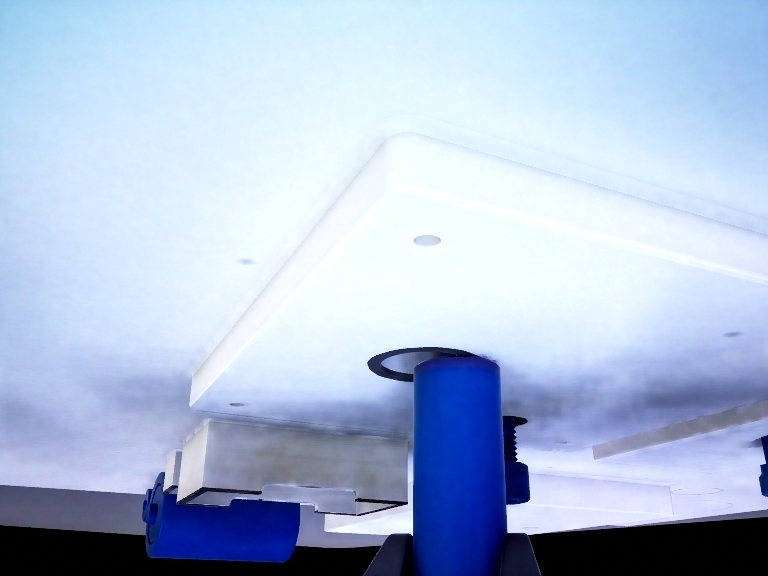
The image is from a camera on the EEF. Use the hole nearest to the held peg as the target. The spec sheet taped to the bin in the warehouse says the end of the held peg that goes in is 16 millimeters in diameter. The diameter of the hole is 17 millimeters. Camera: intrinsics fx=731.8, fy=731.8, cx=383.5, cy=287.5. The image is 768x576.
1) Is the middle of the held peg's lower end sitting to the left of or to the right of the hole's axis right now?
Right
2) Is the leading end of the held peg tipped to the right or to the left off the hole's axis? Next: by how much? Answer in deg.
0 deg
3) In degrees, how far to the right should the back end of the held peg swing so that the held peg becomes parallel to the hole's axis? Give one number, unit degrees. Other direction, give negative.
0
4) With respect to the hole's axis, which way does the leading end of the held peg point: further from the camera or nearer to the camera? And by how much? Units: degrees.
0 deg
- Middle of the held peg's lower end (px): x=456, y=367
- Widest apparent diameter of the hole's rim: 92 px
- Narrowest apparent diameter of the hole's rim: 27 px
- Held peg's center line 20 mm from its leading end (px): x=459, y=477
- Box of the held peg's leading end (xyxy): [413, 354, 499, 379]
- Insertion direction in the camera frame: [0.01, -0.92, 0.40]
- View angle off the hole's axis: 73 deg
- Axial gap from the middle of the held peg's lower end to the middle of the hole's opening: 0 mm
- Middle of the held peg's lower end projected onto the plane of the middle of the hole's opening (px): x=456, y=365
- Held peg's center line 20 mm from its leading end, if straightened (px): x=459, y=477
